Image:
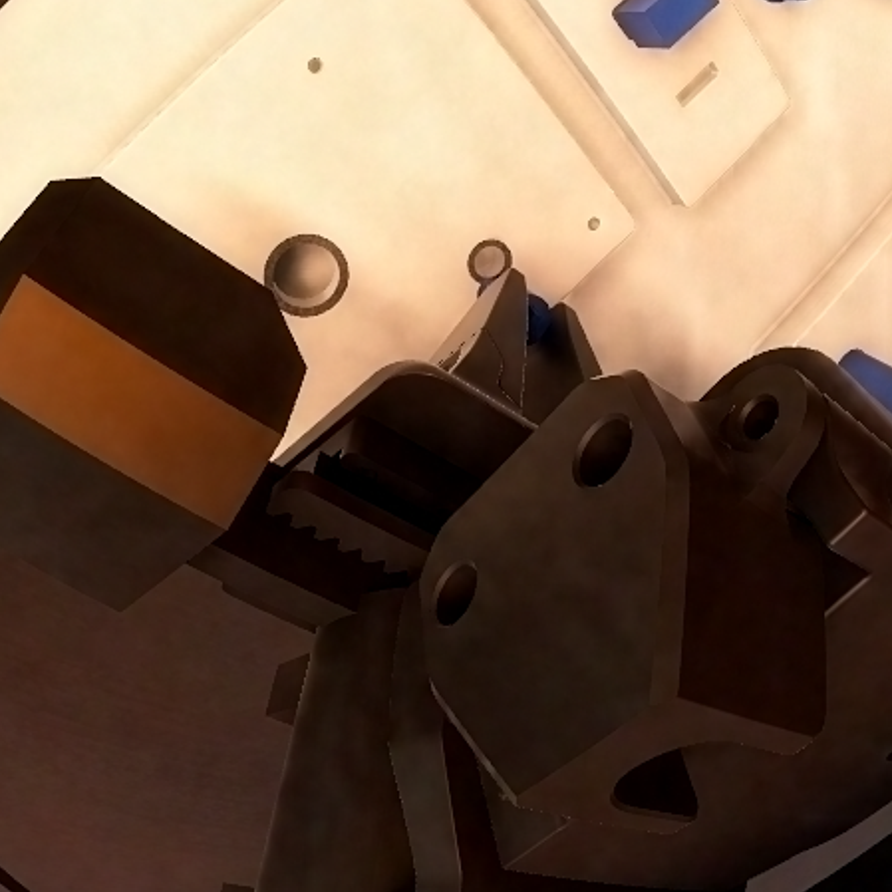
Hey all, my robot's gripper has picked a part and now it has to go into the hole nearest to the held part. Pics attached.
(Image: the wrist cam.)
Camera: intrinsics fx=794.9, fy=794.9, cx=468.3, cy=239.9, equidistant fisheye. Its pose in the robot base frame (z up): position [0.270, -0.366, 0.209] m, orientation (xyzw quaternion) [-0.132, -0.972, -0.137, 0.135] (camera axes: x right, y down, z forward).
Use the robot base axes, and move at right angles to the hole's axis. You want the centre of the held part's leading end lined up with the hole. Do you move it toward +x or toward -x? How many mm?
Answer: -x, 2.6 mm
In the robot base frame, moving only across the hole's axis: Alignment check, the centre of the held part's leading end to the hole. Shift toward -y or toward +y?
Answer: -y
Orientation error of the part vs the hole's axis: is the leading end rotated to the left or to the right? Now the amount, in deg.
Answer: Hard to tell from this view: somewhere between 7 degrees left and 30 degrees right. A closer look or another angle would help.
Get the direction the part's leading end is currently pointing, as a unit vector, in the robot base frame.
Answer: [-0.02, 0.06, -1.00]
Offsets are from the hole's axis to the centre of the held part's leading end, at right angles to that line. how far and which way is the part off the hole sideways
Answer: 0.9 mm left
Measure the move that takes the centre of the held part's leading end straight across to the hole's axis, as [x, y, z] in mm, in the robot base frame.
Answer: [-2.6, -7.0, 0.0]
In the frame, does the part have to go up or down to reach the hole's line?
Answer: It has to go up in the frame.
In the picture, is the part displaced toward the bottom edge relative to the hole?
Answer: Yes
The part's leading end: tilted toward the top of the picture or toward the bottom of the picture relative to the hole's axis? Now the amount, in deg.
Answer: Hard to tell from this view: somewhere between 6 degrees up and 31 degrees down. I'd look again from closer, or from another side.
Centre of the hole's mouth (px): [490, 262]
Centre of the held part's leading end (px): [491, 293]
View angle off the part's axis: 22 degrees
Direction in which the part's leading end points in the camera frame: [-0.26, -0.18, 0.95]
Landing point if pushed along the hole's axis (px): [486, 288]
